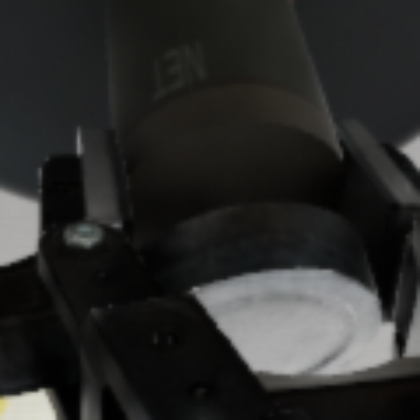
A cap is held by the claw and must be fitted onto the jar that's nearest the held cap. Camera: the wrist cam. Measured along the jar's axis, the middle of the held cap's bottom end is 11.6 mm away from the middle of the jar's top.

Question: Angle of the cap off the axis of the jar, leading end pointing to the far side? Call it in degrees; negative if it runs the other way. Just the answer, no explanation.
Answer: -7

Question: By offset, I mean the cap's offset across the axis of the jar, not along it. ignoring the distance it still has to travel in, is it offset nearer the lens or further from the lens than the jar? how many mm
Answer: further from the lens, 3 mm

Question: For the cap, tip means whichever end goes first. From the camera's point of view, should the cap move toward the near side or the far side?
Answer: Toward the near side.
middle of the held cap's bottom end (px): [242, 278]
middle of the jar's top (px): [235, 212]
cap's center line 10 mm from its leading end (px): [252, 331]
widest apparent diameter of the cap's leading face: 249 px
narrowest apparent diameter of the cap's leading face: 131 px
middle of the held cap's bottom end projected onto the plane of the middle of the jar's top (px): [233, 226]
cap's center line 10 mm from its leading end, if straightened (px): [250, 327]
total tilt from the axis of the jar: 7 deg
